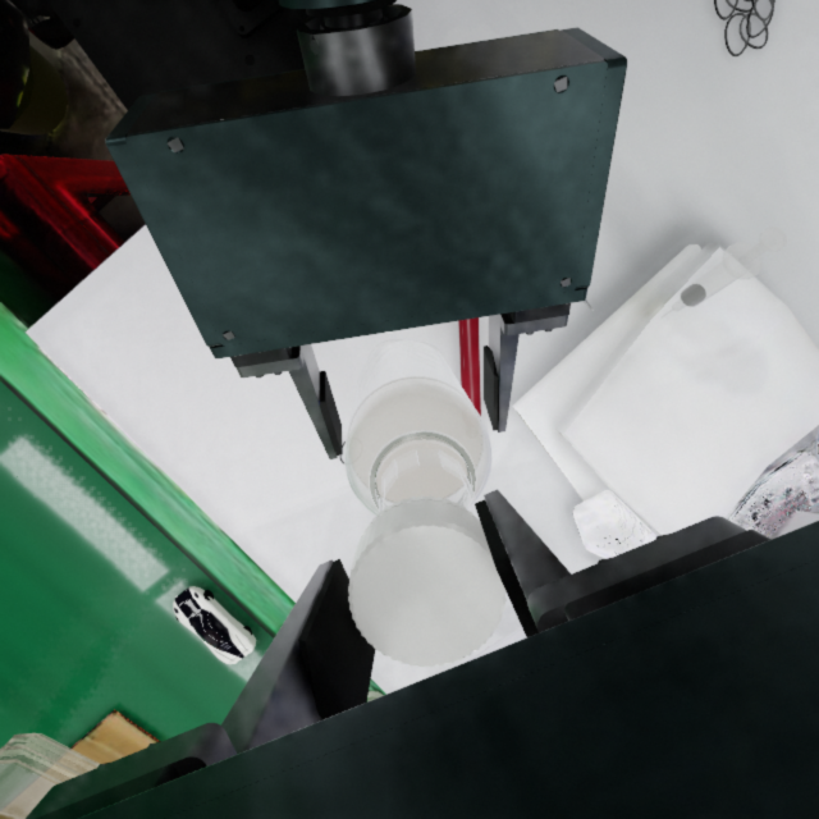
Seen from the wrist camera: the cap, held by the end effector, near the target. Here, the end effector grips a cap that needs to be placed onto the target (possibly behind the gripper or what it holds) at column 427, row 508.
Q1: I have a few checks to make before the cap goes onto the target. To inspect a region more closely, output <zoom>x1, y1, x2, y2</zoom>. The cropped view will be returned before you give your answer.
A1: <zoom>270, 420, 550, 700</zoom>
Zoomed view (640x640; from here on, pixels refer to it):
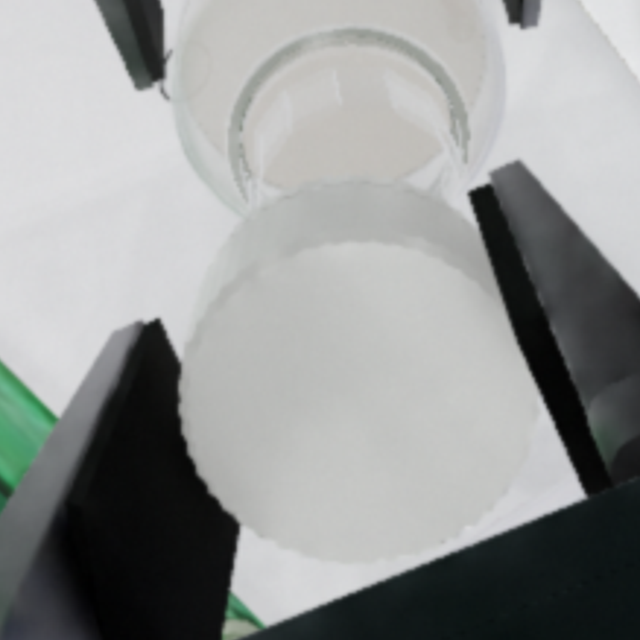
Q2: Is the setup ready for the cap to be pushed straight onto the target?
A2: Not yet. Swing the cap's back end 7° away from the viewer, pivoting on its leading end. Move the cap 3.3 mm to the right. Then slide it straight on.
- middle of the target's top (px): (359,203)
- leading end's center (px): (354,325)
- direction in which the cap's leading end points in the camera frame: [0.00, -0.16, 0.99]
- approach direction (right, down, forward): [-0.05, -0.27, 0.96]
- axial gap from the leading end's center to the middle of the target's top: 34.0 mm
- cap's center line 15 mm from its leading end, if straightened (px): (365,403)
